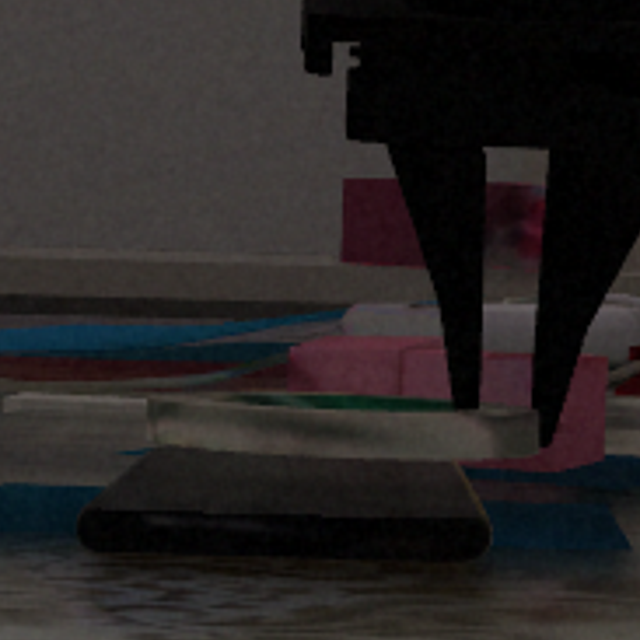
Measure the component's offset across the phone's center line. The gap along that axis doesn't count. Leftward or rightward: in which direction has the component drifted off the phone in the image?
Rightward

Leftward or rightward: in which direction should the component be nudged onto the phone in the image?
Leftward
